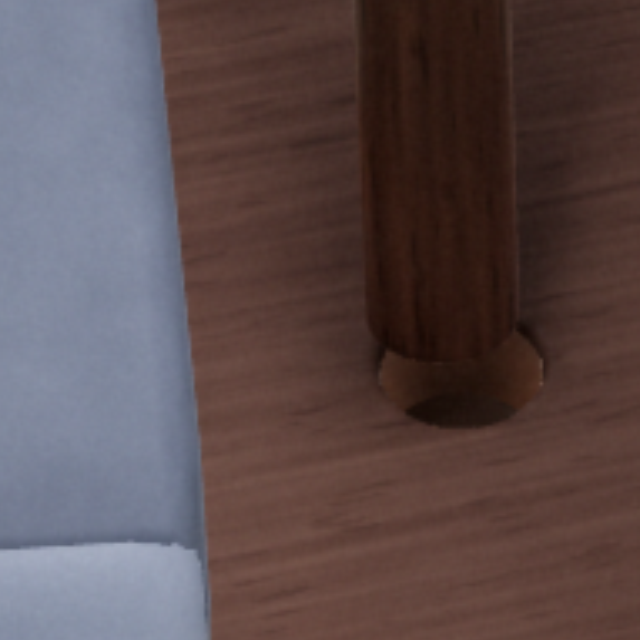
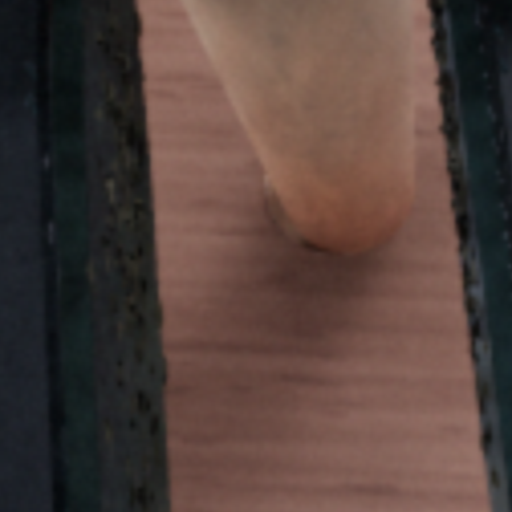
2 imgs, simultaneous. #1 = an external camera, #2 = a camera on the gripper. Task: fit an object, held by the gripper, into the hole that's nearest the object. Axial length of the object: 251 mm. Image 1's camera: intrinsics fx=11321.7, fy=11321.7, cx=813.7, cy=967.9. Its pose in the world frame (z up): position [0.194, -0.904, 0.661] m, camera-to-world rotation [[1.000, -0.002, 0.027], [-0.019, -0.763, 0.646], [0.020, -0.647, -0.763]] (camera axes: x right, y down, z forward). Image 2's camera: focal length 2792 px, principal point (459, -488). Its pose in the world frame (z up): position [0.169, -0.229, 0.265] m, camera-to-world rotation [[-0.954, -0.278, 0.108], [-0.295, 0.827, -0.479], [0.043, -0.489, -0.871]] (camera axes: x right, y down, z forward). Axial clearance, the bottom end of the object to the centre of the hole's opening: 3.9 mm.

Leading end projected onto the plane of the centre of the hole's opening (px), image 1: (443, 356)
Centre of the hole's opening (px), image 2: (335, 181)
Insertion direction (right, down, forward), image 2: [-0.04, 0.49, 0.87]
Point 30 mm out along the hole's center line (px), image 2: (337, 76)
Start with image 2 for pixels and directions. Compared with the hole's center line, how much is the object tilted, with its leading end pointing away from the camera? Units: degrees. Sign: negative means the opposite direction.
10.2
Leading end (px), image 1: (442, 321)
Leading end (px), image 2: (348, 183)
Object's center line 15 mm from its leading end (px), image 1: (437, 164)
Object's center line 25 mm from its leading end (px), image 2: (340, 152)
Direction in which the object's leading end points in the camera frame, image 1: [0.01, 0.77, 0.64]
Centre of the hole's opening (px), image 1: (461, 364)
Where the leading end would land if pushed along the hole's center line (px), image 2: (347, 195)
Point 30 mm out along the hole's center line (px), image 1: (459, 93)
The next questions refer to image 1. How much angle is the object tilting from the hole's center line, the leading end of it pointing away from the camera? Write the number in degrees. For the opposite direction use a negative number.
-10.3
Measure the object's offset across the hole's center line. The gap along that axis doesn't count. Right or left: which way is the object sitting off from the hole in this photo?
left
